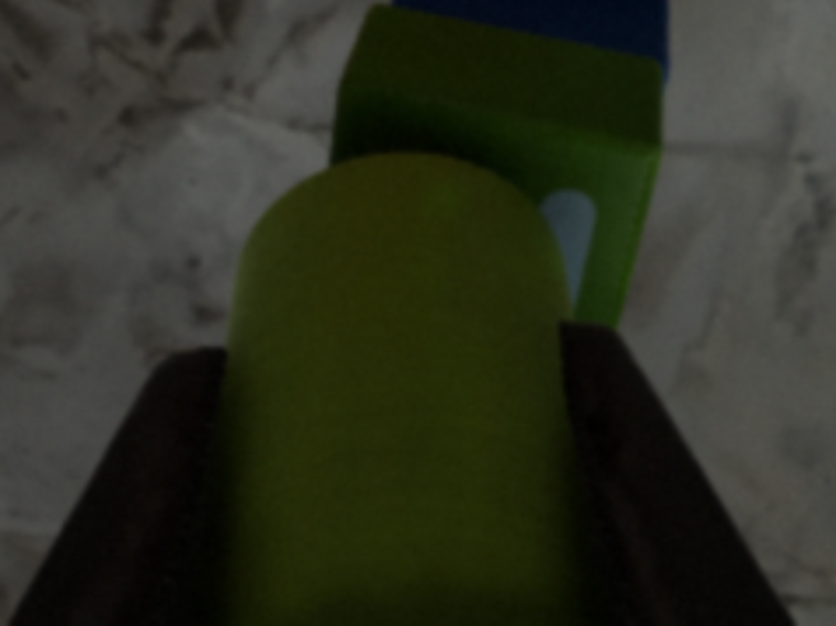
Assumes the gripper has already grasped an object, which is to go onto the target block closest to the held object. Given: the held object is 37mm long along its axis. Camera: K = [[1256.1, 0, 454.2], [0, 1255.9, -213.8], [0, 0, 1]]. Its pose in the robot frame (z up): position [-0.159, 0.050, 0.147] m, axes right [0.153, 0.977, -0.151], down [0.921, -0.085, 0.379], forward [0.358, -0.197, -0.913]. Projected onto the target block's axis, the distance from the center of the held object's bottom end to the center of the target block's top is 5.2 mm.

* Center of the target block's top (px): (476, 244)
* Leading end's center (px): (400, 279)
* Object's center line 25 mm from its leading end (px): (405, 549)
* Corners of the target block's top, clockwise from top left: (335, 82), (663, 148), (605, 393), (310, 329)
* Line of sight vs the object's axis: 43 degrees
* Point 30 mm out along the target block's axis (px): (416, 557)
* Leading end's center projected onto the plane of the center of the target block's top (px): (411, 237)
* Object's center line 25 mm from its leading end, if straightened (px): (331, 548)
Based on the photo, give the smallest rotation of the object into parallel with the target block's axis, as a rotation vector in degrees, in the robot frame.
[12, -1, 0]
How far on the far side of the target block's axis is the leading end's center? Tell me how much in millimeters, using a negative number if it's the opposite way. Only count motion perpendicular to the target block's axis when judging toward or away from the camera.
1
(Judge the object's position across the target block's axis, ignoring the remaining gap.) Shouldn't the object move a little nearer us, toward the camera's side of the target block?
Yes
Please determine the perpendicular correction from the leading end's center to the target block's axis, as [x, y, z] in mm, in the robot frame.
[0.9, 5.8, 0.0]
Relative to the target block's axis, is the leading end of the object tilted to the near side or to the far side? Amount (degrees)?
Far side, 3 degrees
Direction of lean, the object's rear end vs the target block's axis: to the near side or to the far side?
Near side
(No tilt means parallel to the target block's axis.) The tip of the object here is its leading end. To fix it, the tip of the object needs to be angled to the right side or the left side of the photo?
It needs to be angled to the right side.
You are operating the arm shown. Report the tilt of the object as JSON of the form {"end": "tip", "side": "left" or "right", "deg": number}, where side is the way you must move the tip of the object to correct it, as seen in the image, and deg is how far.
{"end": "tip", "side": "right", "deg": 11}
